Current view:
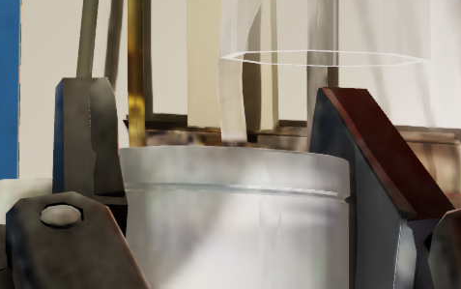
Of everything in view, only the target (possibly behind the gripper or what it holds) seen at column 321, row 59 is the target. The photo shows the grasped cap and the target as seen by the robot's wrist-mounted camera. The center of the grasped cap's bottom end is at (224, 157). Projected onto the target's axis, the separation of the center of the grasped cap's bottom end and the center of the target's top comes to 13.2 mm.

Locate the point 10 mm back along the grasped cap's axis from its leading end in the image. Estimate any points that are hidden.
(224, 236)
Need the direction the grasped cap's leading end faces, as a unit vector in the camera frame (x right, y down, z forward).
[0.05, -0.97, 0.22]
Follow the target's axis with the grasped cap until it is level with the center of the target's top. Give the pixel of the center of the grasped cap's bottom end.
(225, 55)
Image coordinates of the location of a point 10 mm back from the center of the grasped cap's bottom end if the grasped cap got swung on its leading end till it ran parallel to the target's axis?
(223, 236)
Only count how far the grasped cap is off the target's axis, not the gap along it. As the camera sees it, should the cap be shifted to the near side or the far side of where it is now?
the far side
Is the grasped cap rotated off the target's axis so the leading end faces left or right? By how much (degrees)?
1° left
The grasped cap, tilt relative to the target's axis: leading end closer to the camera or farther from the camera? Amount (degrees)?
5° farther
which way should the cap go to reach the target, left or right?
right
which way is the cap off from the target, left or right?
left
